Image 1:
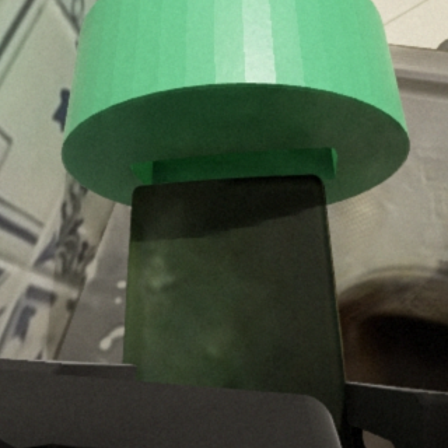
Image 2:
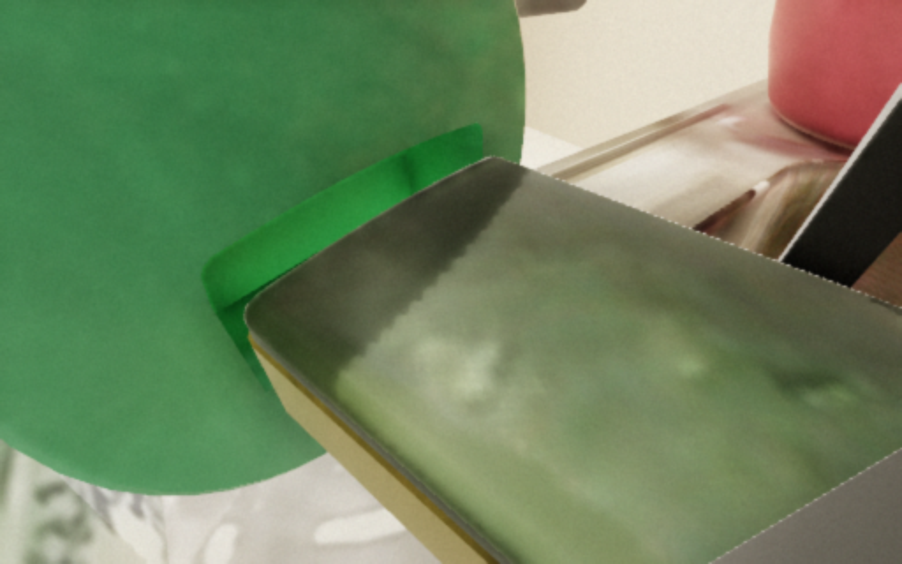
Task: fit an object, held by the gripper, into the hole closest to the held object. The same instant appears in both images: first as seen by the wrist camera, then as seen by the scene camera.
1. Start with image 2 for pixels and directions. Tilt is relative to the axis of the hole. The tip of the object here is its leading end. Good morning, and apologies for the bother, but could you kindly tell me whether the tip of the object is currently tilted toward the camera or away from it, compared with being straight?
Toward
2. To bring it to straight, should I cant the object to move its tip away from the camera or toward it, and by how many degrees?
Tip away from the camera, 3°
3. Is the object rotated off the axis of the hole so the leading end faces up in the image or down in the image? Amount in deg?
up, 3°
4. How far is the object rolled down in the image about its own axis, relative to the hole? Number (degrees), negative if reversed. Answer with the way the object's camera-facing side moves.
-1
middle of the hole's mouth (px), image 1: [234, 170]
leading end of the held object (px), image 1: [228, 185]
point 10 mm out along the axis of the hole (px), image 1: [235, 197]
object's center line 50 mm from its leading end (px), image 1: [233, 337]
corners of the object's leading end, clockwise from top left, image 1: [130, 181], [320, 168], [319, 188], [151, 199]
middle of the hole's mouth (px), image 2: [389, 233]
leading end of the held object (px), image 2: [398, 253]
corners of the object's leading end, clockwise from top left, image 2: [225, 294], [490, 145], [478, 234], [278, 394]
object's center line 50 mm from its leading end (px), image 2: [629, 386]
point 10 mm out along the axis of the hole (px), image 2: [424, 249]
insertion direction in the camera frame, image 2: [-0.80, -0.39, 0.46]
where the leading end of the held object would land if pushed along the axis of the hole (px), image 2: [382, 245]
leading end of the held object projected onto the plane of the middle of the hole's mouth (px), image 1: [228, 173]
